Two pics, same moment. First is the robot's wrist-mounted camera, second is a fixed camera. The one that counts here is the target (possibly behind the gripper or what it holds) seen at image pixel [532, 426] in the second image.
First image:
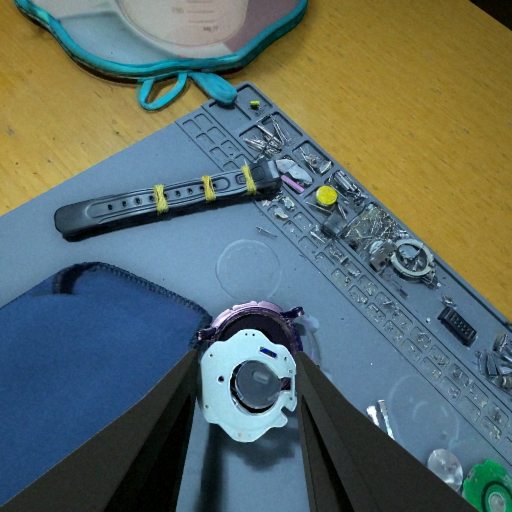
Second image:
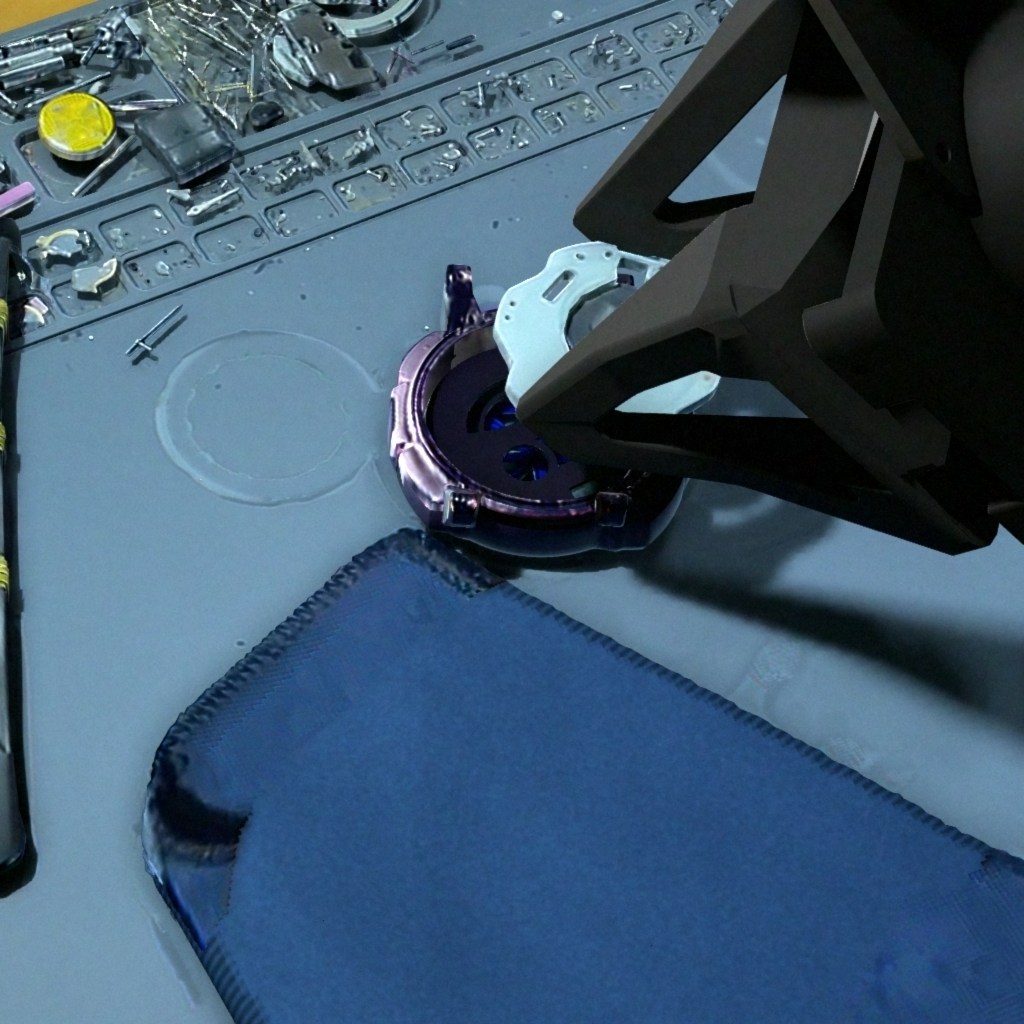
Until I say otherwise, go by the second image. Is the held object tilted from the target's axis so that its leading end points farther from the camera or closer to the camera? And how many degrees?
8.9 degrees farther
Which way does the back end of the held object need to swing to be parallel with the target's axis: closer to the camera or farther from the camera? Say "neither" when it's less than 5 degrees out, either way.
Farther
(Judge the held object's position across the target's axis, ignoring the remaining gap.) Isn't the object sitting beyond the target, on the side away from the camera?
No
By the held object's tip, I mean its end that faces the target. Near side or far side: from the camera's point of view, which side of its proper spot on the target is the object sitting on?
Near side
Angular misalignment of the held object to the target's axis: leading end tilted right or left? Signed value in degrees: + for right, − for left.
-1.4
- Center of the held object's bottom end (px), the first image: (247, 381)
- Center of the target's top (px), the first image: (254, 350)
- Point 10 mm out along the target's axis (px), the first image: (257, 350)
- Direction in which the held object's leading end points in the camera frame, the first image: [0.01, 0.29, 0.96]
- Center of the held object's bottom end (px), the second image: (607, 350)
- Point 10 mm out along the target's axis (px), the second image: (538, 390)
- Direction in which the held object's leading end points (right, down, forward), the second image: [-0.09, 0.48, 0.87]
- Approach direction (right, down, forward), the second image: [-0.09, 0.61, 0.79]
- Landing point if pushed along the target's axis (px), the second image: (587, 473)
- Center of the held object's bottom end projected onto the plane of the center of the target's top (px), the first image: (240, 374)
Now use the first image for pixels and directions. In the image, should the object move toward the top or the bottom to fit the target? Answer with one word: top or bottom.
top
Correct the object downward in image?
No
